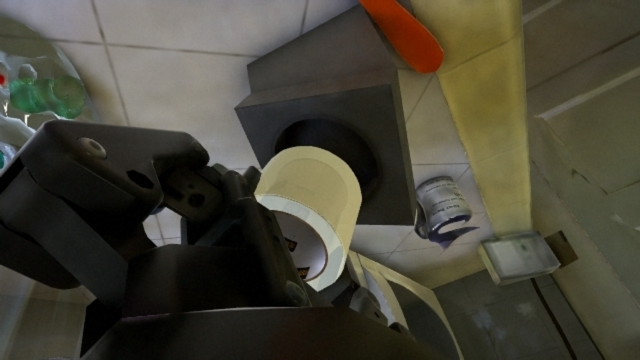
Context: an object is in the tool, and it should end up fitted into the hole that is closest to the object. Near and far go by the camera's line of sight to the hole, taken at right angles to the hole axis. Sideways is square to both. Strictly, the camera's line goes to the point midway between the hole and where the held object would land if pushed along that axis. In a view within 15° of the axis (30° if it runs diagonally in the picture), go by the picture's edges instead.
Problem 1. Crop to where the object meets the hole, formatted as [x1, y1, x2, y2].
[220, 30, 470, 280]
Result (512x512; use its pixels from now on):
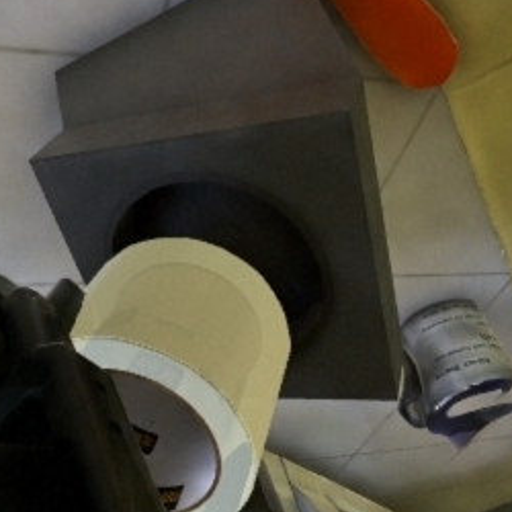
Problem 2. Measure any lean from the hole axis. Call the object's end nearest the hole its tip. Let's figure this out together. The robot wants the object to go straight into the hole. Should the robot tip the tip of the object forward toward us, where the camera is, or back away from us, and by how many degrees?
Forward toward us, 8 degrees.
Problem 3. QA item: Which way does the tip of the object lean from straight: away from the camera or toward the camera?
The tip leans 8° away from the camera.
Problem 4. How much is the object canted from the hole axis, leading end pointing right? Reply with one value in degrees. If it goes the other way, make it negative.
0
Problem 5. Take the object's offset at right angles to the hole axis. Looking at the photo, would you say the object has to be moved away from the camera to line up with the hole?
No
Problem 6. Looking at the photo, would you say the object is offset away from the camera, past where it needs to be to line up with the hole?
Yes
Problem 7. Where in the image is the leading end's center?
[186, 331]
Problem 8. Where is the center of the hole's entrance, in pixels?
[213, 279]
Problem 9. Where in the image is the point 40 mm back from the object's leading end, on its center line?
[138, 424]
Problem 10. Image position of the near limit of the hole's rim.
[257, 195]
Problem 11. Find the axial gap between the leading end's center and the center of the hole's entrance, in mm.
7.4 mm
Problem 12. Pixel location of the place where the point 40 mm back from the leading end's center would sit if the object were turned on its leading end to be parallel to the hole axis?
[130, 438]
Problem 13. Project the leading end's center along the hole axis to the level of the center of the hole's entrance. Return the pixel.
[195, 314]
